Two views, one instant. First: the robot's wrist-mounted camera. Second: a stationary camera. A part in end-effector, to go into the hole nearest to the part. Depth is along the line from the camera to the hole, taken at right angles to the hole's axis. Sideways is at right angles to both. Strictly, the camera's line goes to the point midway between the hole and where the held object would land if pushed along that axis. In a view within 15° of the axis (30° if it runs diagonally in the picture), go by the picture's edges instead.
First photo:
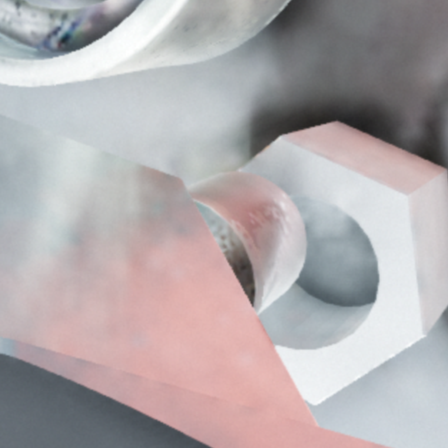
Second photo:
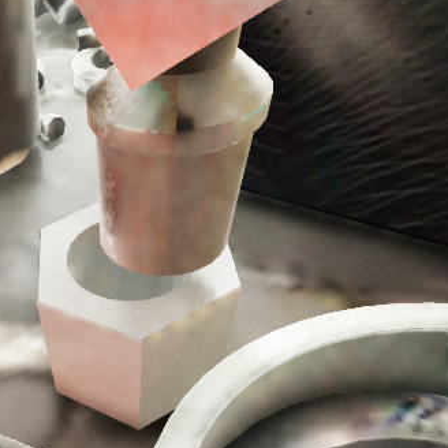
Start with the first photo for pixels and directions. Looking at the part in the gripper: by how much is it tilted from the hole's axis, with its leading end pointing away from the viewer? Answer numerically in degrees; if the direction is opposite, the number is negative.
-2.0
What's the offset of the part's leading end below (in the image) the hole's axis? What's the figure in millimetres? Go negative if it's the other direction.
-8.4
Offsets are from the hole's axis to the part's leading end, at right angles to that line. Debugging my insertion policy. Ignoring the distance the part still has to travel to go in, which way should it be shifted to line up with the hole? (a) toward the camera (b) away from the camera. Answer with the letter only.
a
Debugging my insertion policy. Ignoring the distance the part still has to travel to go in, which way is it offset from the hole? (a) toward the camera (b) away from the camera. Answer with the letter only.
b
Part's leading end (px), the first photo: (238, 239)
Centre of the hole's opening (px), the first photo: (297, 273)
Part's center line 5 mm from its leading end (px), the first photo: (225, 247)
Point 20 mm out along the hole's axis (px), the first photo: (252, 304)
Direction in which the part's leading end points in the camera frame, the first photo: [0.40, -0.20, 0.90]
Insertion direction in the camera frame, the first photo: [0.38, -0.17, 0.91]
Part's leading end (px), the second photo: (161, 234)
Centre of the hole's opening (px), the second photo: (130, 254)
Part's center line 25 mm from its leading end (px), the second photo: (176, 73)
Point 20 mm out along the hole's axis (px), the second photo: (130, 161)
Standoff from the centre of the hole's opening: 10.7 mm
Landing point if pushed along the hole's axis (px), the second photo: (158, 280)
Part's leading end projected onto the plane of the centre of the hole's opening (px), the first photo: (263, 227)
